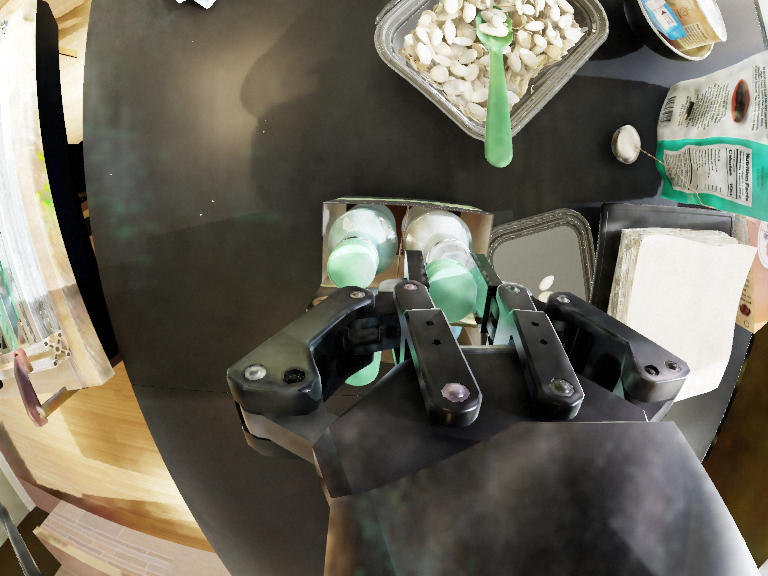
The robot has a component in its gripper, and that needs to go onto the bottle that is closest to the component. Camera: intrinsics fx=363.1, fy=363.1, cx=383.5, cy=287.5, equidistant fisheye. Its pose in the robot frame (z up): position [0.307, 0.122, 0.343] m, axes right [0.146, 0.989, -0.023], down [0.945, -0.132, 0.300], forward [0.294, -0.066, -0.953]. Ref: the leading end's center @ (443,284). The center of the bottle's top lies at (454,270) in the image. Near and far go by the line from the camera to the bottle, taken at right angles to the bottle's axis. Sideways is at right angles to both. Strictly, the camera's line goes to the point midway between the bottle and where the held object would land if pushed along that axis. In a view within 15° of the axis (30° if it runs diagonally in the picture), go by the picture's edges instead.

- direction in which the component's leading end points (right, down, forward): [0.00, -0.28, 0.96]
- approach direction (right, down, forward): [0.02, -0.30, 0.95]
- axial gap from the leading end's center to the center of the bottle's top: 1.6 cm
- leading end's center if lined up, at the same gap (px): (460,278)

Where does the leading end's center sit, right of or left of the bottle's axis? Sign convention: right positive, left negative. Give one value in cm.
-0.8

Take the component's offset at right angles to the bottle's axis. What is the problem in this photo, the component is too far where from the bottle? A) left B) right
A

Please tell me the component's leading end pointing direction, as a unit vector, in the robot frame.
[0.02, -0.03, -1.00]

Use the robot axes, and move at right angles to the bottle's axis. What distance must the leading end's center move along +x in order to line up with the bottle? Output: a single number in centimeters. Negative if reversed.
-0.1

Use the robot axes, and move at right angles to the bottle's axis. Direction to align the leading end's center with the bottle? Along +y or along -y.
+y

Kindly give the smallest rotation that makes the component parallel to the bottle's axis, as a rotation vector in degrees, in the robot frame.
[1, 1, 0]

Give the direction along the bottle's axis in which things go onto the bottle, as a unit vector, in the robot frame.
[0.00, 0.00, -1.00]
